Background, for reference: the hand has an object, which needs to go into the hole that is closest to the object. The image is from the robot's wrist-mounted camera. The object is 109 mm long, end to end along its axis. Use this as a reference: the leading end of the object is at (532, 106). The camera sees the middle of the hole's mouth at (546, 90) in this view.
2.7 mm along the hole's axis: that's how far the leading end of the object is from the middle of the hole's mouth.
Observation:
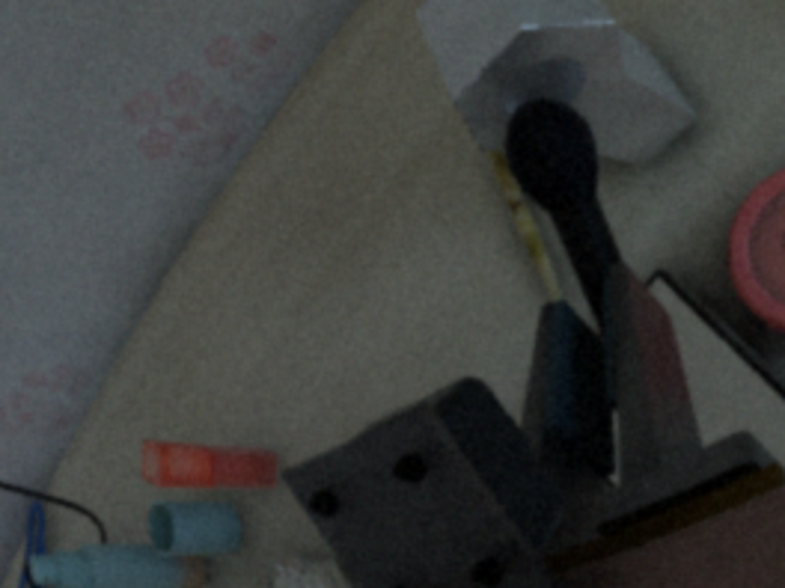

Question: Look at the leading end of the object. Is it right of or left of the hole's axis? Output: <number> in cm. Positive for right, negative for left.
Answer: -0.62
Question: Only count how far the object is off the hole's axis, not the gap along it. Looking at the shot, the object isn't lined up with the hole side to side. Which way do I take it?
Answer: Right
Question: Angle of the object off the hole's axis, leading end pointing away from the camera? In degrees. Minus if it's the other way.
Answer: -2.3
